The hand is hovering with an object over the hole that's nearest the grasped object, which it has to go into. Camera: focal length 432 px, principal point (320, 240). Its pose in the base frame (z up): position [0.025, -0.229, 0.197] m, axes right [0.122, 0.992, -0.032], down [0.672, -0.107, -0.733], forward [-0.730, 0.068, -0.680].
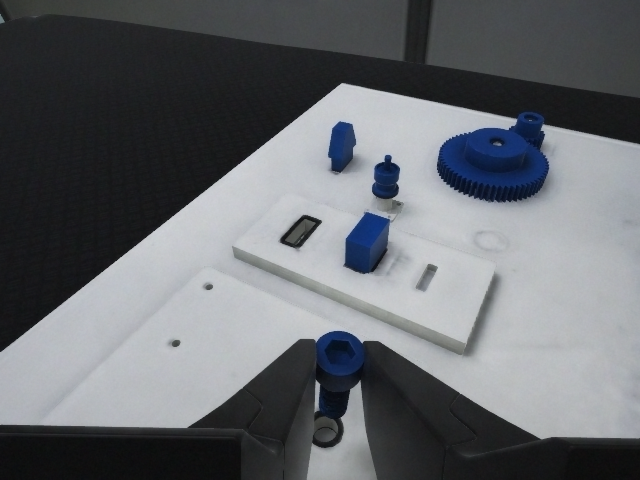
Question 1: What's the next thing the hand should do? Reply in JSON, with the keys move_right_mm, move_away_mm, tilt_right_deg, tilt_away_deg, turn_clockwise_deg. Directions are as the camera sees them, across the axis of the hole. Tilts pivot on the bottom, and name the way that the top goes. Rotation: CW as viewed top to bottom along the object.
{"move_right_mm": -2.7, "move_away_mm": 4.9, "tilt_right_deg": -4, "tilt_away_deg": 1, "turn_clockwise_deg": 0}

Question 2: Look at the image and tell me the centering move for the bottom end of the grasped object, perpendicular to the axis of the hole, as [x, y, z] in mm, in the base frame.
[-5.1, -2.2, 0.0]

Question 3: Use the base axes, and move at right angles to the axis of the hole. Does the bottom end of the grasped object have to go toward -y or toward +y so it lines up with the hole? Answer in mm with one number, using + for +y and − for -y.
-2.2

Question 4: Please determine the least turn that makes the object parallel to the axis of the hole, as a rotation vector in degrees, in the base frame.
[4, -1, 0]
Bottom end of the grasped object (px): (332, 405)
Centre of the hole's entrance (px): (324, 428)
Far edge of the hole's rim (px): (324, 415)
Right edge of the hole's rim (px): (338, 427)
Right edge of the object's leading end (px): (347, 405)
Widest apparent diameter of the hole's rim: 27 px
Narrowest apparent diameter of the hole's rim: 26 px
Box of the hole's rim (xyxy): [311, 415, 338, 441]
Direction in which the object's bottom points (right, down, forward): [-0.04, 0.73, 0.68]
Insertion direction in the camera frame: [0.03, 0.73, 0.68]
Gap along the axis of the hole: 25.5 mm
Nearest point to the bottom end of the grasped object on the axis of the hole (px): (322, 390)
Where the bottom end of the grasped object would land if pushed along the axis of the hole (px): (333, 443)
